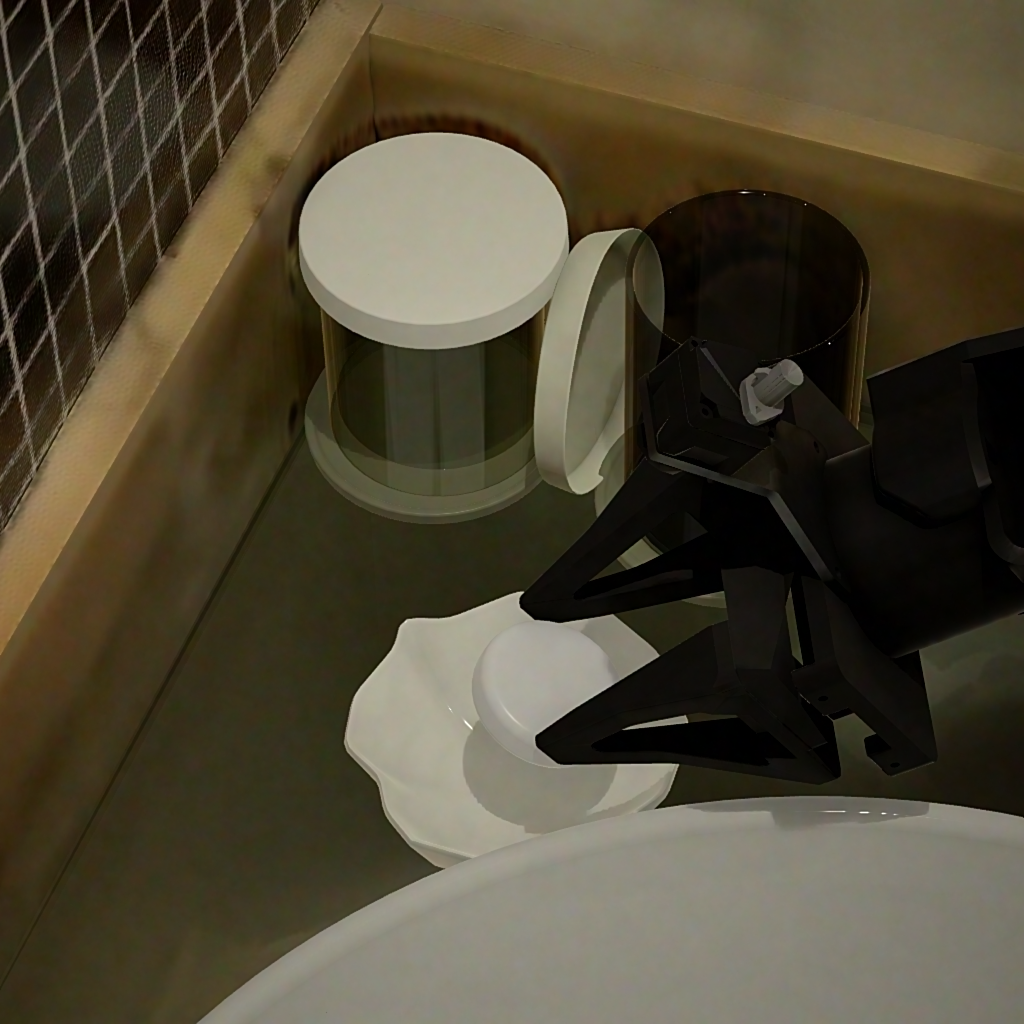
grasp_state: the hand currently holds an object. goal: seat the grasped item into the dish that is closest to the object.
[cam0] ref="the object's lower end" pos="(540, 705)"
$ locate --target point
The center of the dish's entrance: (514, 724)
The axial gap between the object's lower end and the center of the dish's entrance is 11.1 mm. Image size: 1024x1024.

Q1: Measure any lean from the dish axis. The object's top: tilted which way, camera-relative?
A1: Toward the camera.
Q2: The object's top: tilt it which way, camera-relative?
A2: Away from the camera.
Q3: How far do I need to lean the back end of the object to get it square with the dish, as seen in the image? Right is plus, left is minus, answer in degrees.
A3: -22°
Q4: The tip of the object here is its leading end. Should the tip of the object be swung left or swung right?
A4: It should be swung right.
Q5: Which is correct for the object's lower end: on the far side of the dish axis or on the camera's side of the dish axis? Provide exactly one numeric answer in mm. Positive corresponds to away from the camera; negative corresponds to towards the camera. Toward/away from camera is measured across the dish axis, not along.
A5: -1.8
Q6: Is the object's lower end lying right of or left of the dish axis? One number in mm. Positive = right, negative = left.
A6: 7.4
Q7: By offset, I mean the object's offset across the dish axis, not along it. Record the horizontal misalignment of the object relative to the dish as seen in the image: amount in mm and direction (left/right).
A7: 7.4 mm right
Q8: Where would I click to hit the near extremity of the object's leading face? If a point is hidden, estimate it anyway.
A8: (539, 768)
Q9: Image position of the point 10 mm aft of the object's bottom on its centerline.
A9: (553, 687)
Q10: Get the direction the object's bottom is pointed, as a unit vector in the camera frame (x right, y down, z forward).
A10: [-0.37, 0.54, 0.76]
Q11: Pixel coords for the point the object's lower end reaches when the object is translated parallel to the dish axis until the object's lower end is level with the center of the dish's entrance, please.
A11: (540, 728)
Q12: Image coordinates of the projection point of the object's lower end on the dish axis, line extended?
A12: (513, 700)
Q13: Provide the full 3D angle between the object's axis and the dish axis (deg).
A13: 23
